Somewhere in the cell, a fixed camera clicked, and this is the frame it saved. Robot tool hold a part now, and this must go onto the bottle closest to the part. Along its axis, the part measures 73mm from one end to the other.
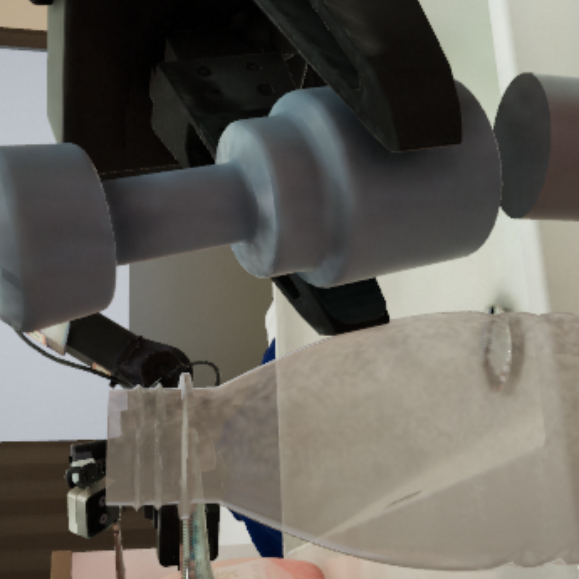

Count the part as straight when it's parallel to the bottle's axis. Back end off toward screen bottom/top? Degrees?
Toward screen bottom, 10.2°
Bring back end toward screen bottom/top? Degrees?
Toward screen top, 10.2°
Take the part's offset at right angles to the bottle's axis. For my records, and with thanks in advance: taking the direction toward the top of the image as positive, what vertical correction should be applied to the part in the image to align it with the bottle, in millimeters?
+4 mm
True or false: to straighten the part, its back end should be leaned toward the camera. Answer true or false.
false
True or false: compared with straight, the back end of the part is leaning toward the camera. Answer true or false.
true
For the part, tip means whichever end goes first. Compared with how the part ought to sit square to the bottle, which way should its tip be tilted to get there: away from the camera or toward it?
Toward it
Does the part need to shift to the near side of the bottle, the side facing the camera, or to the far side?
near
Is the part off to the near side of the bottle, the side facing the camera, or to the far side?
far
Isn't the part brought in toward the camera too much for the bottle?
No
